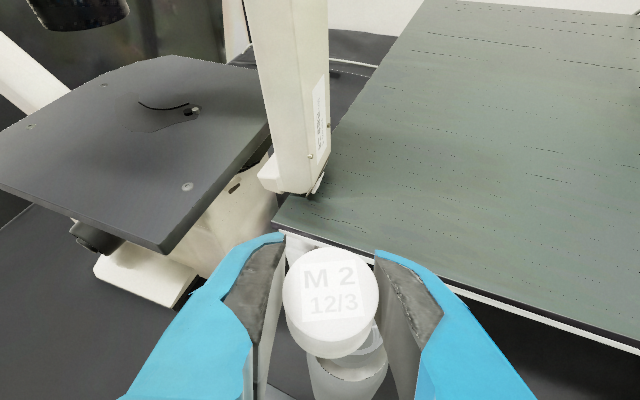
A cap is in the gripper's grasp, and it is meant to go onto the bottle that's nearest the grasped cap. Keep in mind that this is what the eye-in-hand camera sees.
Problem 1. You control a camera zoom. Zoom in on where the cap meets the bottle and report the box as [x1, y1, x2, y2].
[220, 160, 460, 400]
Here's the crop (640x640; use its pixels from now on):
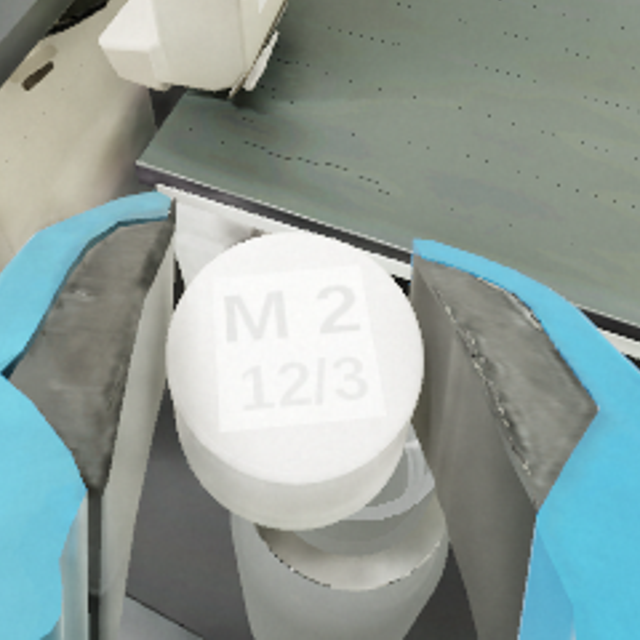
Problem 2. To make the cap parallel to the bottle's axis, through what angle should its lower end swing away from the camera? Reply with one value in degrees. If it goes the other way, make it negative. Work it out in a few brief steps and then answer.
If it were straight, the cap would be seen about 22° from end-on
It's seen about 18° from end-on
Its rear end leans 22 - 18 = 4° toward the camera, so its lower end points away from the camera
Final answer: -4
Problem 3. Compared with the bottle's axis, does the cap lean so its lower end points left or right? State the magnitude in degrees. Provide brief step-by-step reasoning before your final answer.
Lower end at (292, 401)
20 mm back along its center line: (293, 360)
If it were straight, that would be at (292, 352)
The difference has a component of 2.0 px right
At about 6.25 px/mm, that's 2.0 / 6.25 = 0.3 mm
Its rear end leans asin(0.3 / 20) = 1° that way, so its lower end points left
Final answer: left, 1°
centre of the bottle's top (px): (355, 416)
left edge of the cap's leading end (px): (178, 386)
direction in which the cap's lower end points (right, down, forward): [0.01, 0.62, 0.78]
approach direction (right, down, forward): [0.02, 0.67, 0.74]
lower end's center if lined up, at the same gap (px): (356, 407)
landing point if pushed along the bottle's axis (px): (292, 410)
